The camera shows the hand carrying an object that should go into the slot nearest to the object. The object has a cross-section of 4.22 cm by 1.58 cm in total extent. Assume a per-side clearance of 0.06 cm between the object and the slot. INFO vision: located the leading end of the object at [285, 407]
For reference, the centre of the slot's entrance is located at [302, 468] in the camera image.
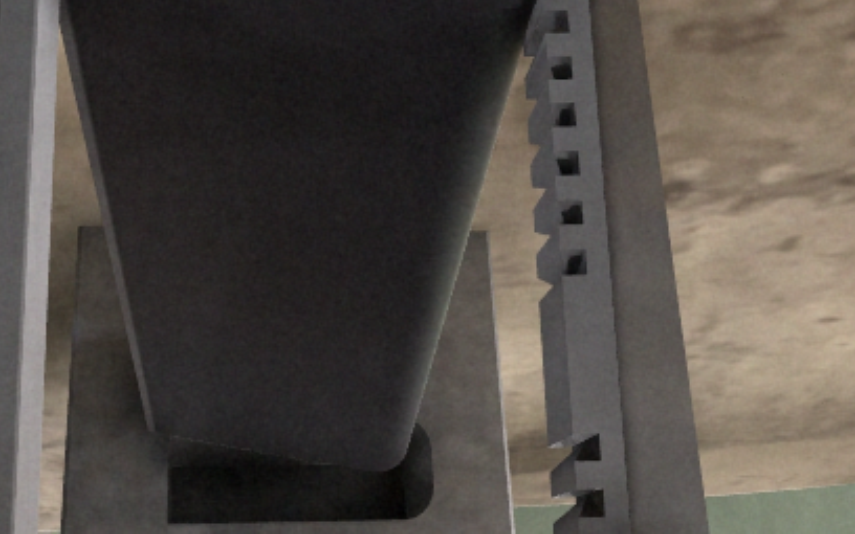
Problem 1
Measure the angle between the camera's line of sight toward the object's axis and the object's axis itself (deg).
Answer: 17.0
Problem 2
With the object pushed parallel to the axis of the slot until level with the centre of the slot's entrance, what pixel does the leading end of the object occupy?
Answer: [284, 411]
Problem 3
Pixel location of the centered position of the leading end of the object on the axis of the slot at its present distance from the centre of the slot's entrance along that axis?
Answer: [303, 464]
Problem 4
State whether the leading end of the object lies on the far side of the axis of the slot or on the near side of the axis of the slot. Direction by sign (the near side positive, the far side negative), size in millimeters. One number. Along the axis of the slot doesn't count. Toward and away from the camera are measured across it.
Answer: -8.2
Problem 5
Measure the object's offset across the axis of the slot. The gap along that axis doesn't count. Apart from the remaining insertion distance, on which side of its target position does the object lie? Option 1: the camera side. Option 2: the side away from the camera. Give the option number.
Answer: 2
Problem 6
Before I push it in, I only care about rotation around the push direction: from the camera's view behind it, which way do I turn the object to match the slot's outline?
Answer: Counterclockwise
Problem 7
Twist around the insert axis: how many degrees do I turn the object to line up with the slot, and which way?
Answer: 12.2°, counterclockwise
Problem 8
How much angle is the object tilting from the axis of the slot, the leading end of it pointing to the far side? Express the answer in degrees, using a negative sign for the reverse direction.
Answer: 1.7
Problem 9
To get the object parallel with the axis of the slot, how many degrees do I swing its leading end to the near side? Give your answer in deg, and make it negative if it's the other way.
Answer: 1.7
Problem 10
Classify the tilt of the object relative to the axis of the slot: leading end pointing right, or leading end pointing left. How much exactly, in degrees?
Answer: 4.1° right
